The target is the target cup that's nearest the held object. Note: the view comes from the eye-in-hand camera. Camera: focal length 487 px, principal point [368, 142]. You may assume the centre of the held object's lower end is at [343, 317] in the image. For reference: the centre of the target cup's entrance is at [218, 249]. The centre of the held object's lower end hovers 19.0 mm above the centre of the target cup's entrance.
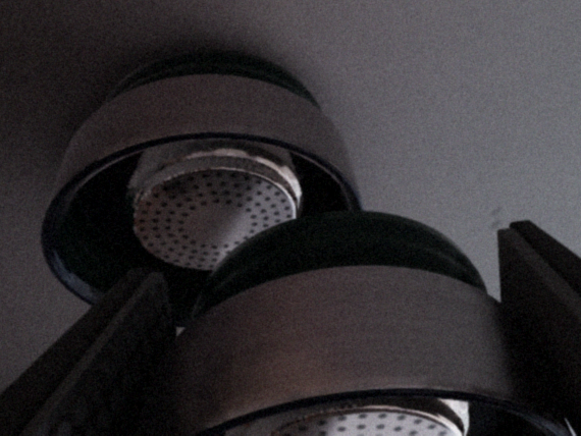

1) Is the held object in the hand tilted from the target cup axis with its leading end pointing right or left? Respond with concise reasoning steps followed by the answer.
Leading end at [343, 317]
20 mm back along its center line: [350, 410]
If it were straight, that would be at [362, 417]
The difference has a component of 13.4 px left
At about 5.55 px/mm, that's 13.4 / 5.55 = 2.4 mm
Its tail end leans asin(2.4 / 20) = 7° that way, so its leading end points right
Answer: Right

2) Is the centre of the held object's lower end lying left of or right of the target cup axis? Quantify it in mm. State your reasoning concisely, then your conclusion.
Leading end at [343, 317], target cup at [218, 249]
Gap along the axis ≈ 19.0 mm
Pushed straight in, it lands at [329, 244]
Its miss has a component of 110.7 px right
Scale that way ≈ 4.4 px/mm
Offset = 110.7 / 4.4 = 25.2 mm
Answer: 25.2 mm right

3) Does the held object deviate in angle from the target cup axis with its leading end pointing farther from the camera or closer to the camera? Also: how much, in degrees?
10° farther

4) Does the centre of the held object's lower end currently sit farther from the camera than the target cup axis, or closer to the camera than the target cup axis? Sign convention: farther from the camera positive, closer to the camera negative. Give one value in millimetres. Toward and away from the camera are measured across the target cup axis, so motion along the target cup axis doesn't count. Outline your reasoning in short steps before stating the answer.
Leading end at [343, 317], target cup at [218, 249]
Gap along the axis ≈ 19.0 mm
Pushed straight in, it lands at [329, 244]
Its miss has a component of 10.7 px farther from the camera
Scale that way ≈ 2.62 px/mm
Offset = 10.7 / 2.62 = 4.1 mm
Answer: 4.1
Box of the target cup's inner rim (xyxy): [51, 139, 358, 325]
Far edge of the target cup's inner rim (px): [234, 322]
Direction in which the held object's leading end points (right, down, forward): [-0.11, -0.53, 0.84]
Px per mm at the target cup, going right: 4.7
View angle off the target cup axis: 53°
